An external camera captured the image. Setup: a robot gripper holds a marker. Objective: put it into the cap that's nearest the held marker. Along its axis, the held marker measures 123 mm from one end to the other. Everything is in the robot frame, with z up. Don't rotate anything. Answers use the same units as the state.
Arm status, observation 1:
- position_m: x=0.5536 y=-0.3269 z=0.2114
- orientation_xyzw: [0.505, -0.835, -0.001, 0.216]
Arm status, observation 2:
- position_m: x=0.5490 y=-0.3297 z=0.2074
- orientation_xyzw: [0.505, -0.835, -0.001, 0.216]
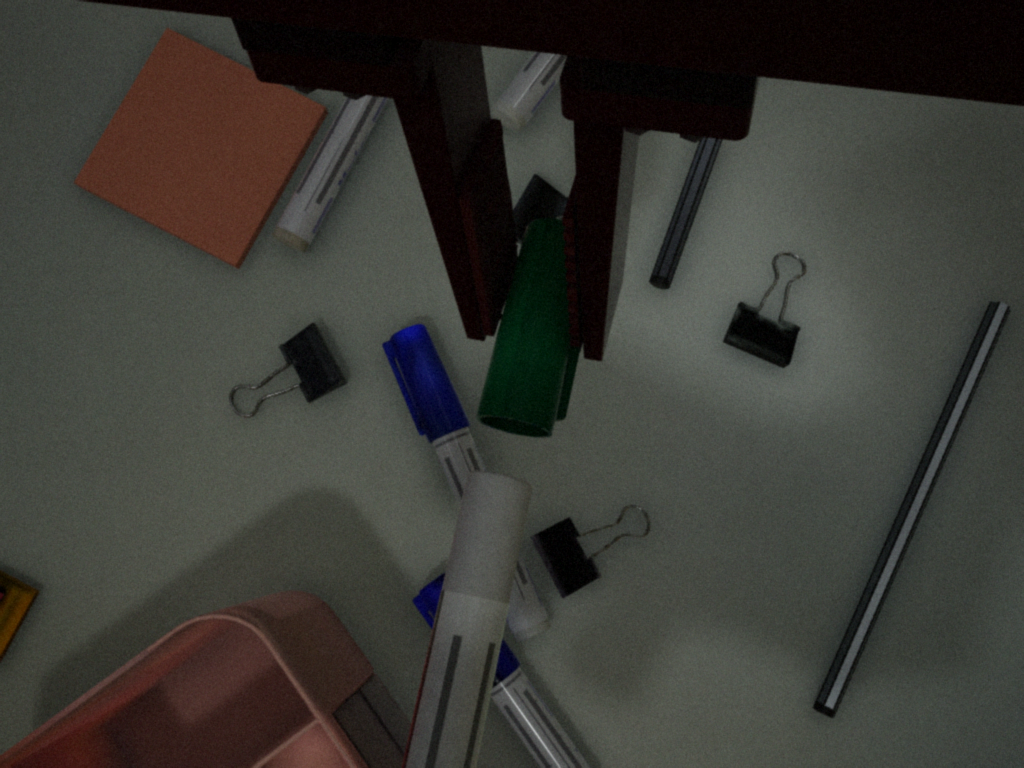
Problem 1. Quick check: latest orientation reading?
[0.505, -0.835, -0.001, 0.216]
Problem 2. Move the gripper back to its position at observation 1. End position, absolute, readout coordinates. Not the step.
x=0.5536 y=-0.3269 z=0.2114
